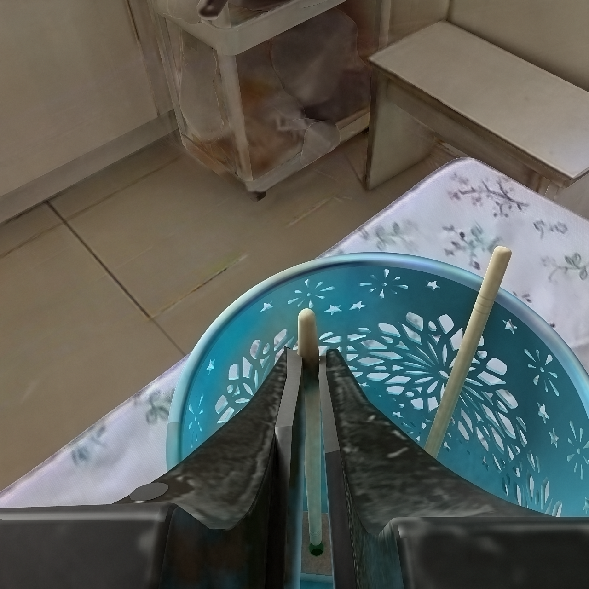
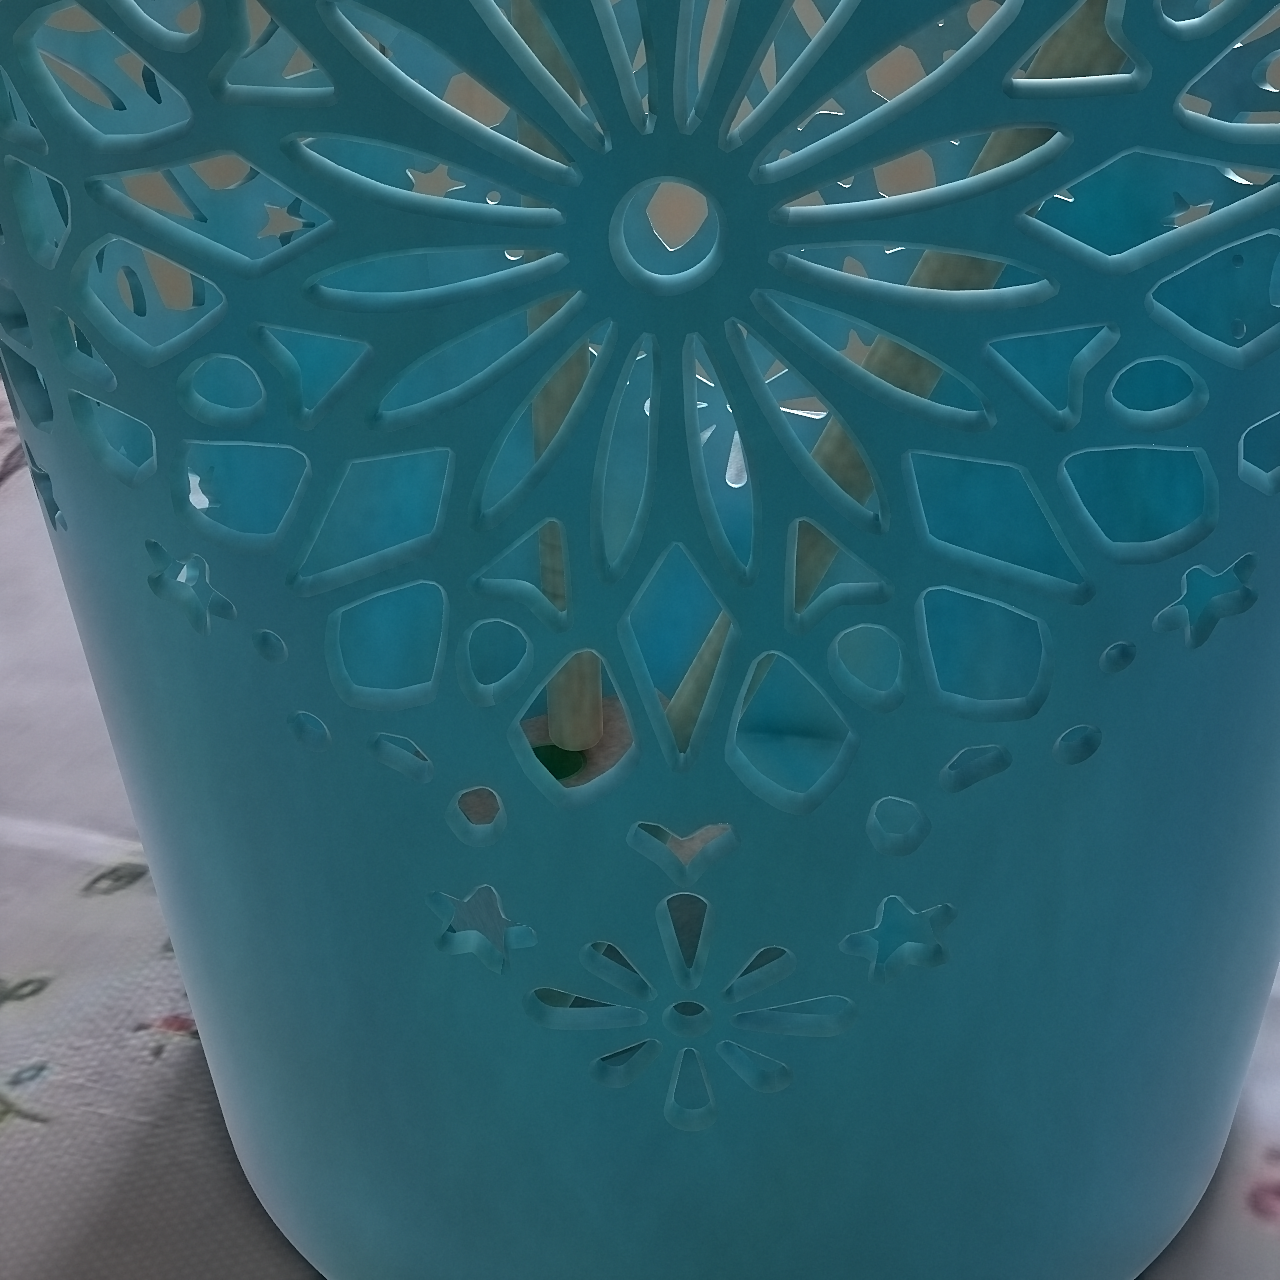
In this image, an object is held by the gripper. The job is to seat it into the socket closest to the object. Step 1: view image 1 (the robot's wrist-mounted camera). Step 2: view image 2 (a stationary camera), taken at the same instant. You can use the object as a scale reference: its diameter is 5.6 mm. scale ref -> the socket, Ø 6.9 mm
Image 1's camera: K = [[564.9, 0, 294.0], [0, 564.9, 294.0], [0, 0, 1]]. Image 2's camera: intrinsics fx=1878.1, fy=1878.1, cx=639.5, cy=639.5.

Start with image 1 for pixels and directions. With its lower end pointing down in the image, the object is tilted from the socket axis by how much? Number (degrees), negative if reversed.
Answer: 0
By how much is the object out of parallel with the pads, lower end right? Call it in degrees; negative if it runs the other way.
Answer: 0
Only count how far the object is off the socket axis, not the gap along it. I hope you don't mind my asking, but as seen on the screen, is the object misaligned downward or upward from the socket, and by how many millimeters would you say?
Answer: Upward, 3 mm
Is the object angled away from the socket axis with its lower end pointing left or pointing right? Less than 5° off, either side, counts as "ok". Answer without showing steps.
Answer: ok
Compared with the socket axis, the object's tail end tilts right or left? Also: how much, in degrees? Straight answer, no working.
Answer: right, 1°
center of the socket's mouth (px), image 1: [316, 548]
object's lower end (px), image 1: [315, 539]
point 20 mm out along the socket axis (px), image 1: [315, 537]
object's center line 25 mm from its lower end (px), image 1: [315, 525]
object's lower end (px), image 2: [576, 740]
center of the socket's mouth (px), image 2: [549, 762]
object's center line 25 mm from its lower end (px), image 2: [566, 523]
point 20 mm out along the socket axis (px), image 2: [538, 589]
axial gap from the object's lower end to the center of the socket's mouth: 1 mm
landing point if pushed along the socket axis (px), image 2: [577, 751]
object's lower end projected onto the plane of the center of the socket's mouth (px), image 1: [315, 540]
